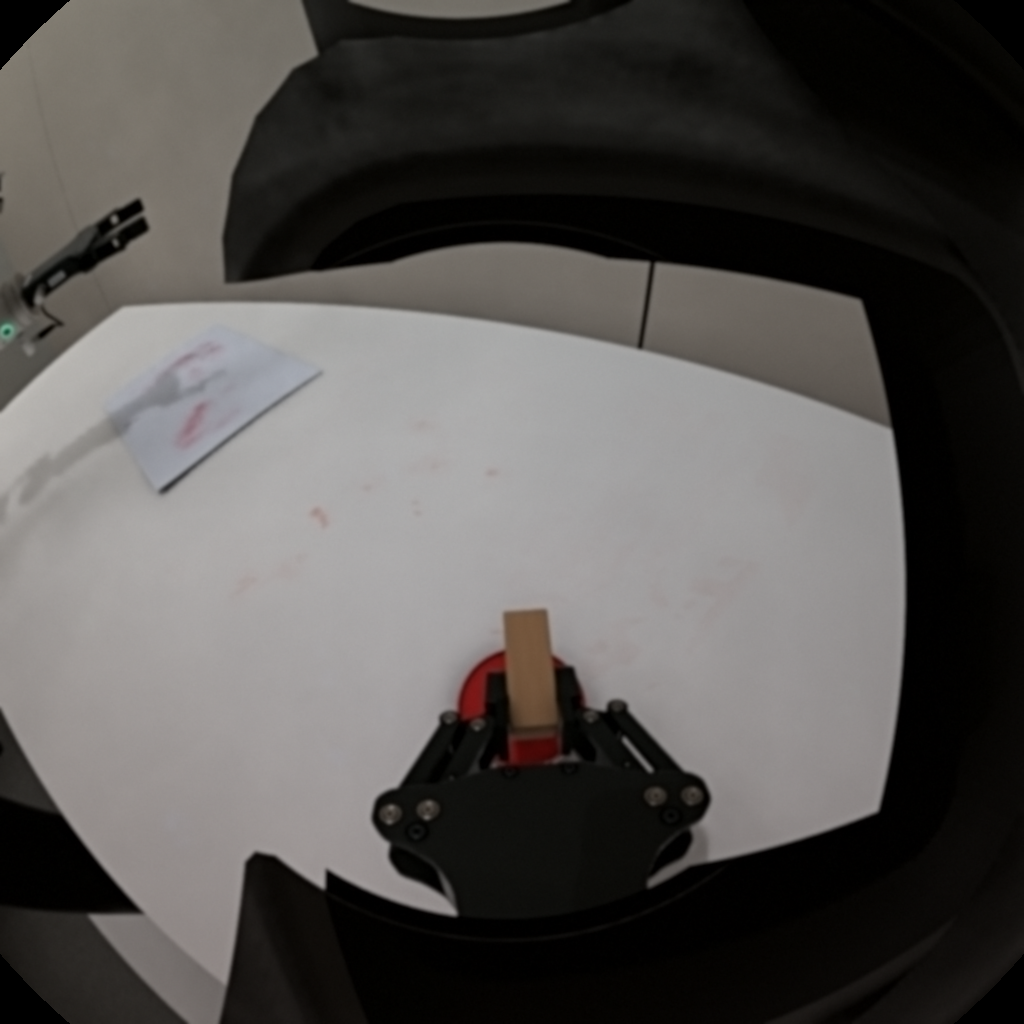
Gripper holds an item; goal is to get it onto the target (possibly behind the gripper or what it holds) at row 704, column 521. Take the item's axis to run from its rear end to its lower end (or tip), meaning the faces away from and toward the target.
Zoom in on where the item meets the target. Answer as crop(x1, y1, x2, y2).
crop(420, 570, 700, 850)
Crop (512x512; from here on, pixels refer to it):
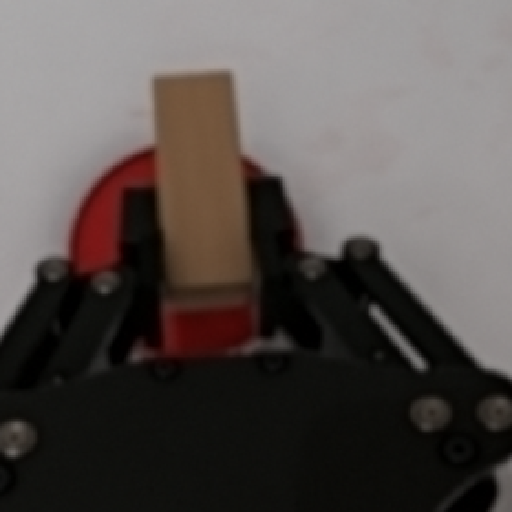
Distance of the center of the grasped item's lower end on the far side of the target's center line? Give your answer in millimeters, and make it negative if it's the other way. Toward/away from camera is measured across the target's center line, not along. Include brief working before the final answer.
Lower end at x=199, y=213, target at x=185, y=246
Gap along the axis ≈ 39.7 mm
Pushed straight on, it lands at x=198, y=256
Its miss has a component of 10.2 px toward the camera
Scale that way ≈ 3.5 px/mm
Offset = 10.2 / 3.5 = 2.9 mm
=> -2.9
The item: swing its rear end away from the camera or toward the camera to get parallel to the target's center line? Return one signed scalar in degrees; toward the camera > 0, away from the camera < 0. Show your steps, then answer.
Lower end at x=199, y=213
20 mm back along its center line: x=200, y=188
If it were straight, that would be at x=199, y=183
The difference has a component of 4.4 px toward the camera
At about 4.52 px/mm, that's 4.4 / 4.52 = 1.0 mm
Its rear end leans asin(1.0 / 20) = 3° that way, so its lower end points away from the camera
=> -3
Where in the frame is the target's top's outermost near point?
x=185, y=360
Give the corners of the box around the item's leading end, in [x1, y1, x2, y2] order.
[156, 119, 245, 311]
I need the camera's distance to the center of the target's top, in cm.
23.6 cm
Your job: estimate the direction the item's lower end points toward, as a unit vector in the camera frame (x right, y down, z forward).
[0.02, 0.59, 0.80]
